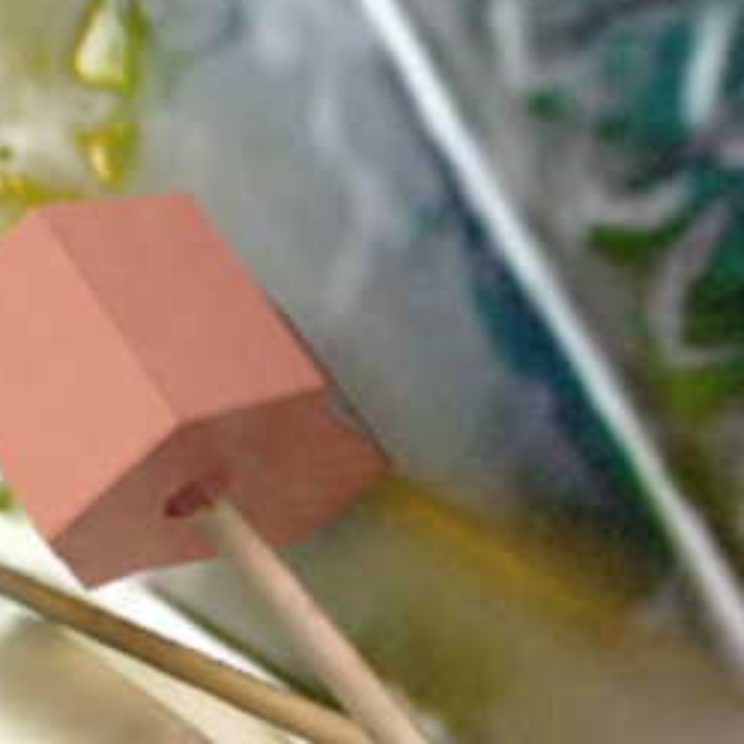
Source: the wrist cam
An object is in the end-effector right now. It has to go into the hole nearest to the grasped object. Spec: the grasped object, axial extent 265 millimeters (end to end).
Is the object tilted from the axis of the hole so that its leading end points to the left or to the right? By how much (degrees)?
Left, 6 degrees
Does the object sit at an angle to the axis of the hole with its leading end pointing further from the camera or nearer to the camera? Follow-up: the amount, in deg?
Nearer, 3 degrees
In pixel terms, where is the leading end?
[209, 505]
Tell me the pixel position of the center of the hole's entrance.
[201, 492]
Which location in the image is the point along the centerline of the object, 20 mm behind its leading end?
[317, 638]
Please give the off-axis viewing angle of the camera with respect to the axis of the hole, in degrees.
69 degrees
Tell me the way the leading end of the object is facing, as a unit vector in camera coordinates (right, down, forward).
[-0.65, -0.74, 0.17]
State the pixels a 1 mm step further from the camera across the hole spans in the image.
3.1
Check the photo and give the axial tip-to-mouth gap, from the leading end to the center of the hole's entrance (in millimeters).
1.7 mm
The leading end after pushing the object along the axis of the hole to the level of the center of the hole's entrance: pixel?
[201, 493]
